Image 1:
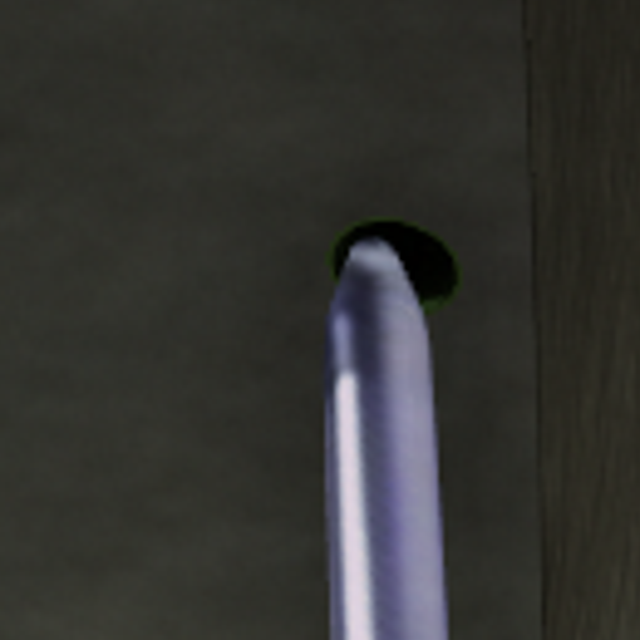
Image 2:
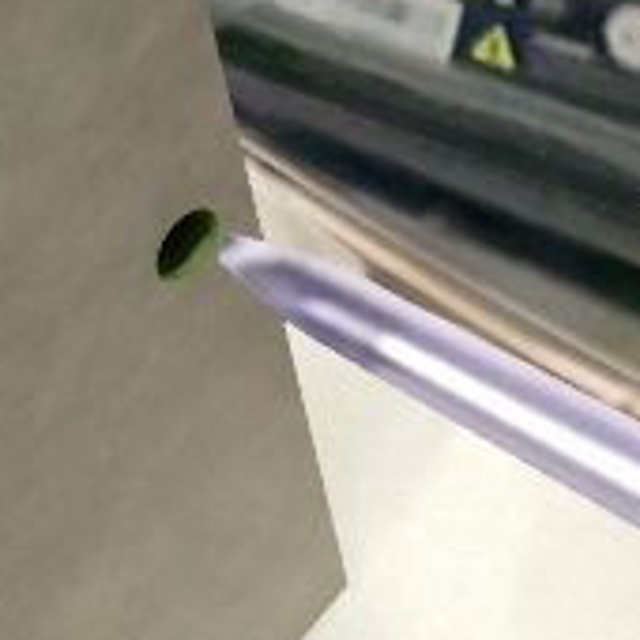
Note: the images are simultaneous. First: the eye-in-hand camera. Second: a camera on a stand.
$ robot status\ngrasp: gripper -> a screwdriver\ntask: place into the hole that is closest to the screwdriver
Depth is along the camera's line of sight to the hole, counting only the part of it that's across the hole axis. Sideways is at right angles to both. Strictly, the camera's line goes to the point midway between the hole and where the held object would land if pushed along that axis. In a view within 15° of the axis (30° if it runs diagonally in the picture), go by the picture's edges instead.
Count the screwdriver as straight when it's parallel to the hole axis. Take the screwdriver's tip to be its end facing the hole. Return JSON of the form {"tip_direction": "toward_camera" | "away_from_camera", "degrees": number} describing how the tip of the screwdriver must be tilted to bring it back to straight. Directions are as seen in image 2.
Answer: {"tip_direction": "away_from_camera", "degrees": 11}

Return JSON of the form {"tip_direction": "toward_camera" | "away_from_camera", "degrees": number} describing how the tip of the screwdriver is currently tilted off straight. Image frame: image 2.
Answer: {"tip_direction": "toward_camera", "degrees": 11}

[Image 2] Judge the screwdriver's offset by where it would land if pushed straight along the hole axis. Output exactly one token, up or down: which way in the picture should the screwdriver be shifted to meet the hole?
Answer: down

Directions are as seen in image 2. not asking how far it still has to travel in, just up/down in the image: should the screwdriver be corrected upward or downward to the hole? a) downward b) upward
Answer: a

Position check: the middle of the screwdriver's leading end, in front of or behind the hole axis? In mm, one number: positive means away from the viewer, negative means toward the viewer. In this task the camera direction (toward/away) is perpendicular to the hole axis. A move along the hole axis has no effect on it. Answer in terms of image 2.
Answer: -4

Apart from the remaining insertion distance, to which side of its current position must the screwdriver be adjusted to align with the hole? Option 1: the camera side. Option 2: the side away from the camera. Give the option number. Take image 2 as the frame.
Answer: 2

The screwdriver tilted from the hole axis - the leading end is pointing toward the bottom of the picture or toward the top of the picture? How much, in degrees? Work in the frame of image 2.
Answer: down, 10°

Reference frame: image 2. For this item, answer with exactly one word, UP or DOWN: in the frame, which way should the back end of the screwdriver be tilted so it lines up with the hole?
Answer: DOWN
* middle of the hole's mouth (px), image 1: (394, 268)
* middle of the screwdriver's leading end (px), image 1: (372, 252)
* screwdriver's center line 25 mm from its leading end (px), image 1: (388, 567)
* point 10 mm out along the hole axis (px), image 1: (356, 365)
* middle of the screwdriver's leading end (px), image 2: (226, 247)
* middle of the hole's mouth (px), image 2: (187, 244)
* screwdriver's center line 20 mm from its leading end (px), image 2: (504, 399)
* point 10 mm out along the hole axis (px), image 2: (281, 321)
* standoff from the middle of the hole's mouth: 5 mm
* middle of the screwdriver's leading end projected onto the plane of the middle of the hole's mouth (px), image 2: (177, 208)
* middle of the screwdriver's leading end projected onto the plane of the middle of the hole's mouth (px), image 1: (392, 203)

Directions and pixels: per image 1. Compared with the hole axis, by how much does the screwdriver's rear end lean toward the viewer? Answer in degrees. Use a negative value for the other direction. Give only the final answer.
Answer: -2

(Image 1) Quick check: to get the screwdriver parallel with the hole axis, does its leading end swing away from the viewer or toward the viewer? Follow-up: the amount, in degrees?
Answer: away, 2°

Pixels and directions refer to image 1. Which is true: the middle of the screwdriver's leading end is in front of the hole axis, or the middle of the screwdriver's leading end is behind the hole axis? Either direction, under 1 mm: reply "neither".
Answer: in front

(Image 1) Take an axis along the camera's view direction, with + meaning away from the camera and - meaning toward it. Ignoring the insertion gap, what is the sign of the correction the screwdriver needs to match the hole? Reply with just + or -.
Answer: +
